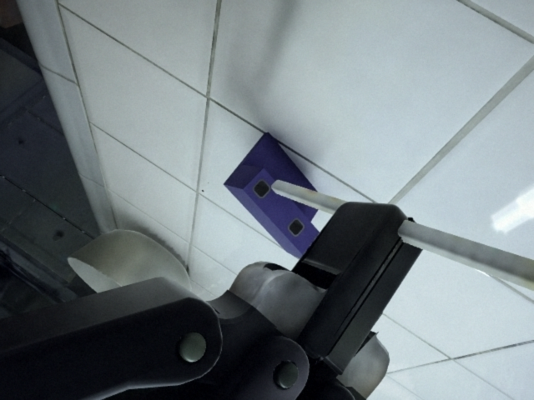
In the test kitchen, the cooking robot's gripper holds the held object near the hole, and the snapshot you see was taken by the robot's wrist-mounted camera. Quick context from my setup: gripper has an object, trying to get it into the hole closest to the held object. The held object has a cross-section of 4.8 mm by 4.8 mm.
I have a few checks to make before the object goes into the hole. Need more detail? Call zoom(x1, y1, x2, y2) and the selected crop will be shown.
zoom(240, 130, 340, 230)
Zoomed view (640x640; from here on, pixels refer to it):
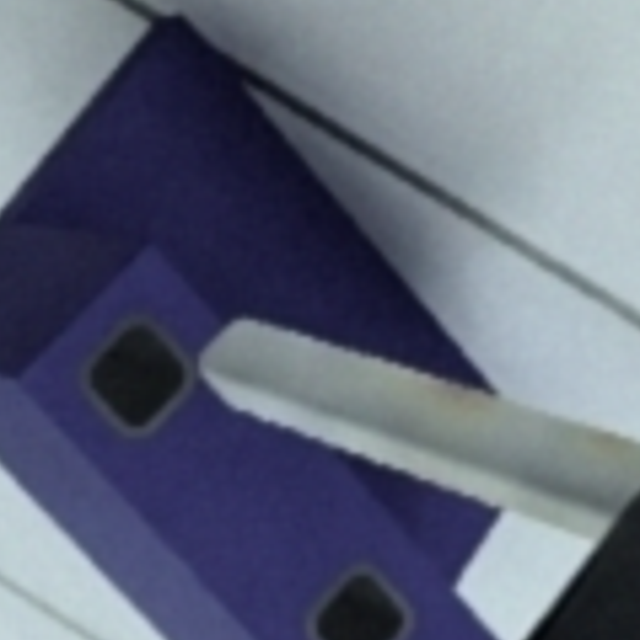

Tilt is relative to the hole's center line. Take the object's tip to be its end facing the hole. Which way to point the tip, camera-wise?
Toward the camera.

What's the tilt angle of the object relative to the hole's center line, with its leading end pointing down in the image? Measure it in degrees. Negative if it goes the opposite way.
-2.7

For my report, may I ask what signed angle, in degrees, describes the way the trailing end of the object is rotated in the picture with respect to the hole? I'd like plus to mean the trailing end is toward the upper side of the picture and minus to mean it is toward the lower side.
-2.7°
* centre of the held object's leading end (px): (242,363)
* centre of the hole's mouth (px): (138,376)
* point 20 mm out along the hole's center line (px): (264,405)
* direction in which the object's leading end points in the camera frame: [-0.30, -0.14, 0.94]
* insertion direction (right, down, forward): [-0.41, -0.11, 0.91]
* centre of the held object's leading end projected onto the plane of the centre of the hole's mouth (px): (140,342)
